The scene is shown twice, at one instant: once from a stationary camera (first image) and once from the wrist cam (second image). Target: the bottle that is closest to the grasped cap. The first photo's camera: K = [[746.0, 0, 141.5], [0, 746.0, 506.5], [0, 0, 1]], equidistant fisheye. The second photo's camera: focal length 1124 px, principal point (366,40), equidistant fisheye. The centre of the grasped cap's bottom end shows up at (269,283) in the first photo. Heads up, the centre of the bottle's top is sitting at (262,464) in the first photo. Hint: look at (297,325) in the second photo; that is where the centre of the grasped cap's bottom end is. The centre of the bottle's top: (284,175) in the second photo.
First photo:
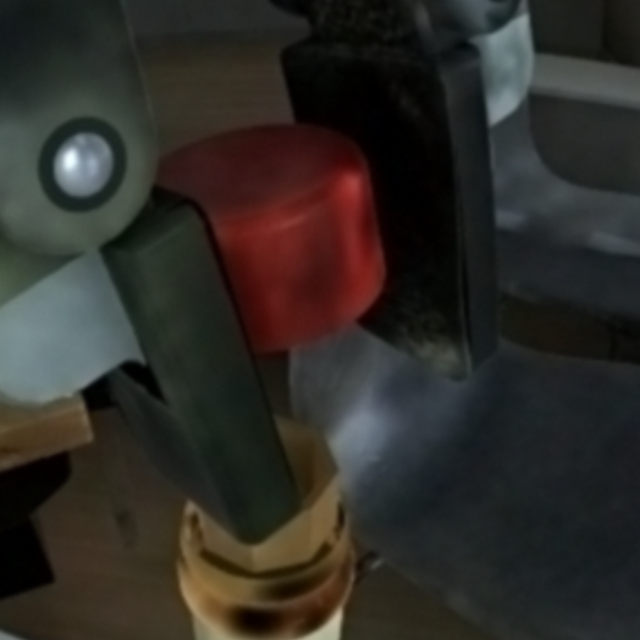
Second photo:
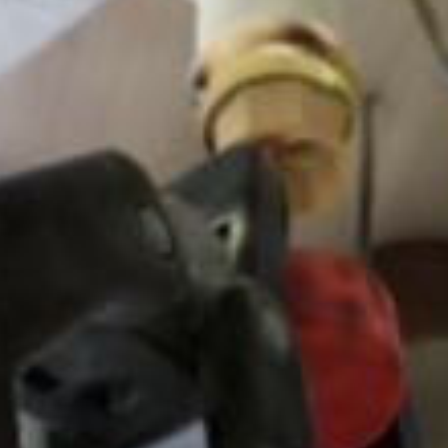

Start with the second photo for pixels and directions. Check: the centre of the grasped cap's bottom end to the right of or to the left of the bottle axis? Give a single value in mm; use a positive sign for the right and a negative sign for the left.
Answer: 0
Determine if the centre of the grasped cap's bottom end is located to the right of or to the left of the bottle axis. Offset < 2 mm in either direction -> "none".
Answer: none
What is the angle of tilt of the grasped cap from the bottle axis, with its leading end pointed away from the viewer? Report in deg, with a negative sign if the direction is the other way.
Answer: 9.3
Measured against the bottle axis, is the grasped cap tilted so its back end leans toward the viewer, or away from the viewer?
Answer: Toward
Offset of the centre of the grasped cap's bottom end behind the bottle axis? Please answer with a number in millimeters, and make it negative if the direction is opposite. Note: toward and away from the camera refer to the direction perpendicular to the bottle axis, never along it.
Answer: 2
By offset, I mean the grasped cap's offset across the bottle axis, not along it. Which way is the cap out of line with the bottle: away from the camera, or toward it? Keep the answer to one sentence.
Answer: It is out of line away from the camera.
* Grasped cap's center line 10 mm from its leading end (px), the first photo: (247,201)
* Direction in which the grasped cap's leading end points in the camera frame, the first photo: [0.32, 0.64, 0.71]
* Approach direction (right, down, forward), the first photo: [0.16, 0.67, 0.72]
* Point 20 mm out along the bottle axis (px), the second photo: (294,276)
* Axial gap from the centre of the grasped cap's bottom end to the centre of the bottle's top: 27 mm
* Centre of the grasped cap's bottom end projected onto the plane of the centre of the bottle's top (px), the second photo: (283,187)
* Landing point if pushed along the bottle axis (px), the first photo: (279,462)
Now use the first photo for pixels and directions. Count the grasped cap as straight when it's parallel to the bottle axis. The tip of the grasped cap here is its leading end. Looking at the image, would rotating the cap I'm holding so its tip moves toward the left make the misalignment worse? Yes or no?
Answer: No
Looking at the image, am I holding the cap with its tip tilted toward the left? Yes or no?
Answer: No
